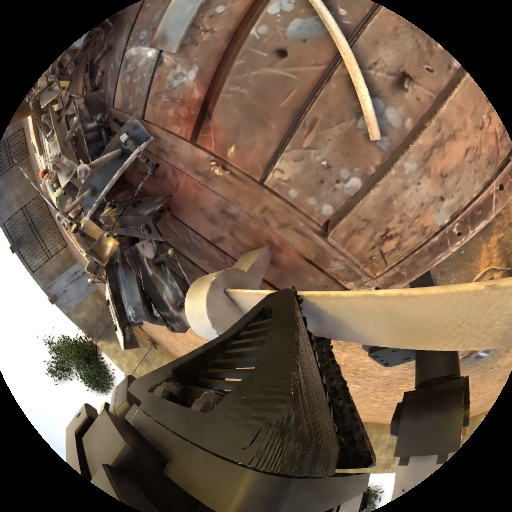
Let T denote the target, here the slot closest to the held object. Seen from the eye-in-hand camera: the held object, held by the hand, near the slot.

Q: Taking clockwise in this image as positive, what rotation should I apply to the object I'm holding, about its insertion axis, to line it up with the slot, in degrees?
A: -4.7°

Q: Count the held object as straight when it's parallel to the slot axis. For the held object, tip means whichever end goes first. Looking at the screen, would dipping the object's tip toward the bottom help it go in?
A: Yes

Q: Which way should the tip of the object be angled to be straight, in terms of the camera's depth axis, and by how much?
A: Toward the camera, 13.1°

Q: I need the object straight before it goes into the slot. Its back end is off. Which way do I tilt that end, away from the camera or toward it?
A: Away from the camera.
